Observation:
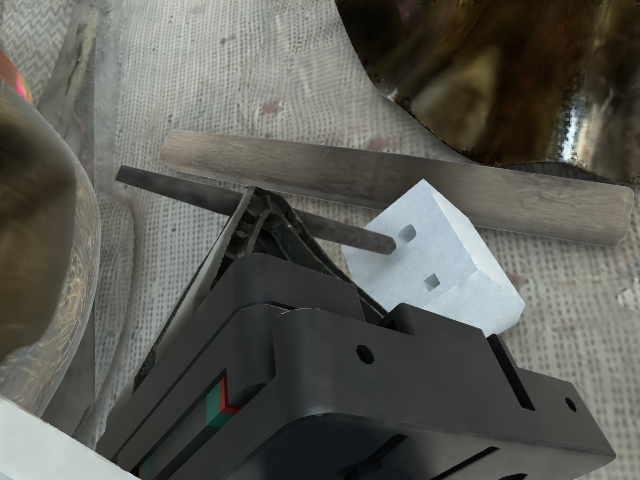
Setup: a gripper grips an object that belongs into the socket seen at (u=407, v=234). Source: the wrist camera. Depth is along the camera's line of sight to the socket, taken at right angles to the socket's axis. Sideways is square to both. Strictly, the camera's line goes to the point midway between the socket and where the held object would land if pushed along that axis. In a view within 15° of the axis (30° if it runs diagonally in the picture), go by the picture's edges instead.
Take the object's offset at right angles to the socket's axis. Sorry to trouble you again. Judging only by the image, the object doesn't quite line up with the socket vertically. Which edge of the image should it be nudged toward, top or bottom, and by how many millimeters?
Top, 8.5 mm
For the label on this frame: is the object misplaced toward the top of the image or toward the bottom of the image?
Bottom
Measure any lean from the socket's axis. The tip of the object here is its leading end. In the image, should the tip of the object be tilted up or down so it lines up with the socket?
down
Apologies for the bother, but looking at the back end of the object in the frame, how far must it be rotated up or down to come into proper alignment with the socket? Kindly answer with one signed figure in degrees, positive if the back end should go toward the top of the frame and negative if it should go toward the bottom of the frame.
+12°
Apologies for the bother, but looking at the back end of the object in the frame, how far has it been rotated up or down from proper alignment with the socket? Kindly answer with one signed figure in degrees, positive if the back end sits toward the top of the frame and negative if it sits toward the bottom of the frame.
-12°
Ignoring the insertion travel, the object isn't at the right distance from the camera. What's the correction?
Move it farther from the camera.
